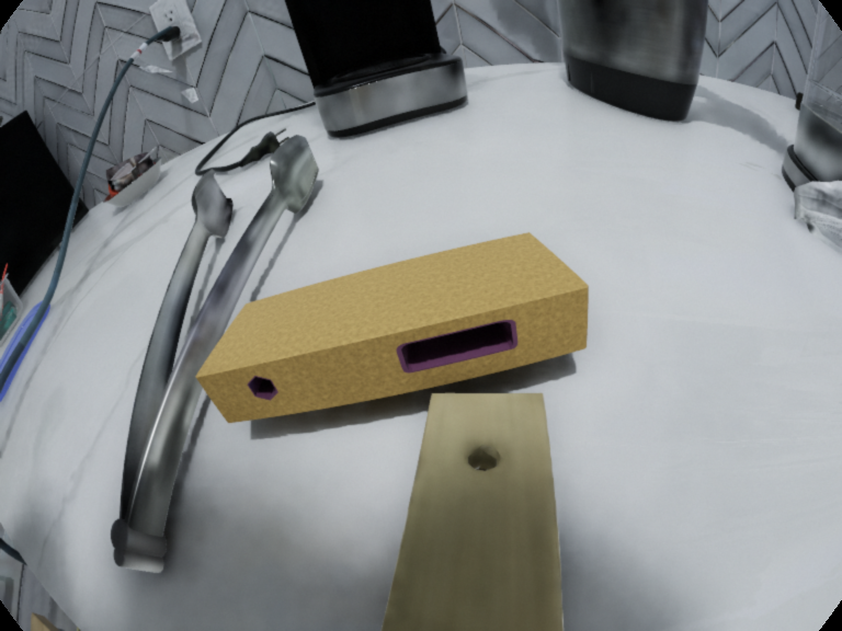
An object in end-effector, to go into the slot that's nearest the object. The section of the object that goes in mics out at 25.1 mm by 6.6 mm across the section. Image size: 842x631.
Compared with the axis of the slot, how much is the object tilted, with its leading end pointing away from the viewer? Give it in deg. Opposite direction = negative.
10

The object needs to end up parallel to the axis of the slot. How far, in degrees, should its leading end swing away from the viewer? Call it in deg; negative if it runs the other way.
-10

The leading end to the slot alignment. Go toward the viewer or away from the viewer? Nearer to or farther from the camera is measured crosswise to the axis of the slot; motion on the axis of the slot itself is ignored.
Toward

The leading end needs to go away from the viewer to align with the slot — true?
No

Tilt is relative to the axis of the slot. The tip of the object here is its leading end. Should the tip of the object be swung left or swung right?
It should be swung left.

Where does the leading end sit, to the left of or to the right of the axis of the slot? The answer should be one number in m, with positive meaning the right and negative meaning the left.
0.0030

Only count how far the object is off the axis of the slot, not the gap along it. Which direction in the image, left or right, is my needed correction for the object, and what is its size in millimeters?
Left, 3.0 mm

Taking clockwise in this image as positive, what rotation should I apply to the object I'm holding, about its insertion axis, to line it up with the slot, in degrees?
-9°
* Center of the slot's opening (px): [458, 346]
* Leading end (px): [487, 401]
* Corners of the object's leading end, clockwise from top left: [432, 388], [544, 390], [540, 413], [433, 410]
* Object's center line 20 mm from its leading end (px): [487, 466]
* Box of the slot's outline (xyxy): [399, 319, 513, 372]
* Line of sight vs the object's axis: 37°
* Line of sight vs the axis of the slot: 36°
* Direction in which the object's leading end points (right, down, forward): [0.16, -0.39, 0.91]
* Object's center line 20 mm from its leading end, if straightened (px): [509, 474]
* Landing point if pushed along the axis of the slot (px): [477, 367]
